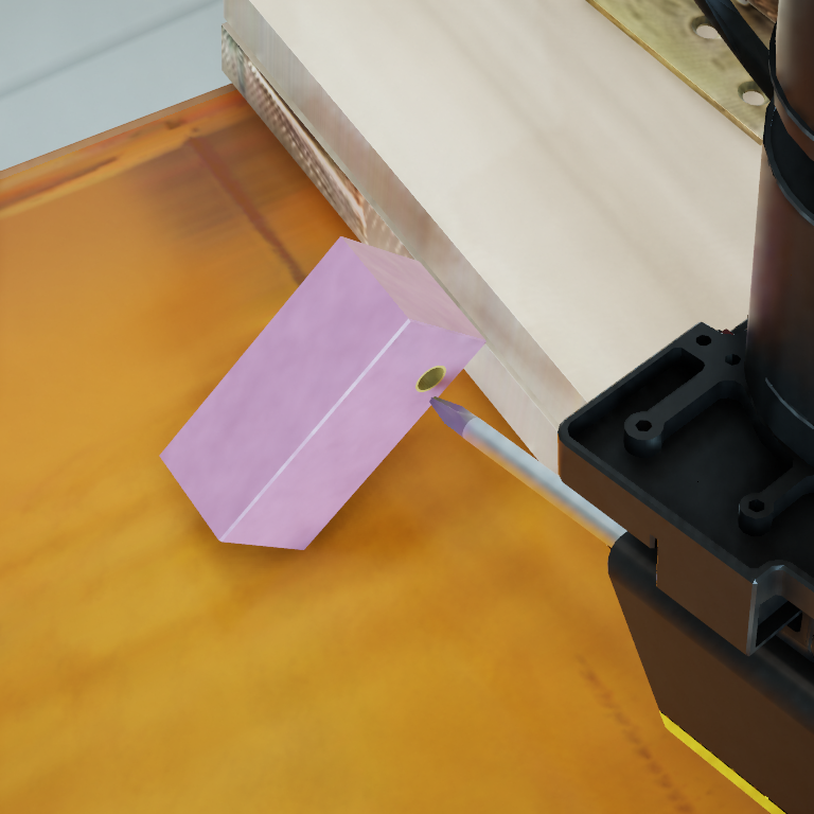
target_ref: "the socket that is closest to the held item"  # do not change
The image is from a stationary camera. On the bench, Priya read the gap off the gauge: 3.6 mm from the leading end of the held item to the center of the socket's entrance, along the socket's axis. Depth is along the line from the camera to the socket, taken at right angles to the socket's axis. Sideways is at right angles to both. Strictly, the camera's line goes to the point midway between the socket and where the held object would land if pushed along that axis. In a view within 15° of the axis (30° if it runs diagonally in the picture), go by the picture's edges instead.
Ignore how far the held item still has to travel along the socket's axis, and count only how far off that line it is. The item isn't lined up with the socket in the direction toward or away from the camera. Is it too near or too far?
Too far

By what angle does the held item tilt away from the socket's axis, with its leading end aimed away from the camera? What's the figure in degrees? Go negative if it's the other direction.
7

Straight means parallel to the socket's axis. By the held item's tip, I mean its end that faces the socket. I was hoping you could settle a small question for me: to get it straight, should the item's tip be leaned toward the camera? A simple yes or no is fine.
Yes

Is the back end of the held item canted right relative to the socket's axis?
Yes

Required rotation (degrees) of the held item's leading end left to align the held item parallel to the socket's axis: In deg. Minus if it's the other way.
-12

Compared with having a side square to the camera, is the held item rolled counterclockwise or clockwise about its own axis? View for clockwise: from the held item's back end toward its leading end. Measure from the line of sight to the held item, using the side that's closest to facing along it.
Counterclockwise

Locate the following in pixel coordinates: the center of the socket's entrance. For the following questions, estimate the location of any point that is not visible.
(430,378)

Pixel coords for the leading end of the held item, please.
(431,399)

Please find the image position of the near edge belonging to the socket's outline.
(426,373)

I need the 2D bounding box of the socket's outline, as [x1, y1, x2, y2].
[417, 367, 443, 390]

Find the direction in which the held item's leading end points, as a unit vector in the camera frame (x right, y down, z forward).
[-0.66, -0.50, 0.56]

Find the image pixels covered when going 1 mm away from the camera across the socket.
2.1

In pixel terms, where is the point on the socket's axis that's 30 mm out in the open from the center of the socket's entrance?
(508,474)

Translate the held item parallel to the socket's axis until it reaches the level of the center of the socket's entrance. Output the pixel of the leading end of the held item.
(422,387)

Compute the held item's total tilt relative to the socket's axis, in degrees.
14 degrees
